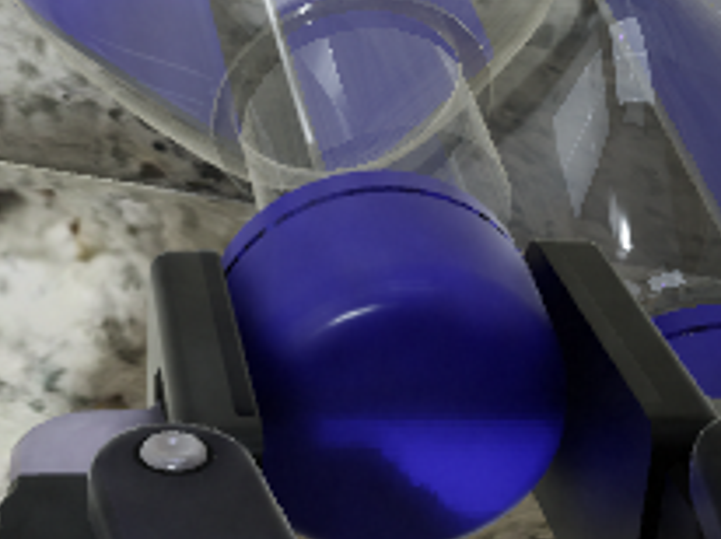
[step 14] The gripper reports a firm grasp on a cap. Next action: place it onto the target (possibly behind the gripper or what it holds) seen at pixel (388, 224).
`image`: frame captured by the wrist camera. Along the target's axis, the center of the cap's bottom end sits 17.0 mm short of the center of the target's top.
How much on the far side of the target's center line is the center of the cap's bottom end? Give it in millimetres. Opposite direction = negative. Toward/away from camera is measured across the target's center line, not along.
-6.2

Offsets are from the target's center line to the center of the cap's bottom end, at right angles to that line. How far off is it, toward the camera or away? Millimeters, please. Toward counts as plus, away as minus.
+6.2 mm

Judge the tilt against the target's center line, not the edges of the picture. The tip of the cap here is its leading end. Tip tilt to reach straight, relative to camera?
12° toward the camera.

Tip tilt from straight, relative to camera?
12° away from the camera.
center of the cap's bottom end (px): x=364, y=310
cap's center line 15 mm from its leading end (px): x=392, y=402
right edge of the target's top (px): x=510, y=188
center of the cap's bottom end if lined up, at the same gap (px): x=426, y=338
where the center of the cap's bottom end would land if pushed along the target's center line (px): x=330, y=197
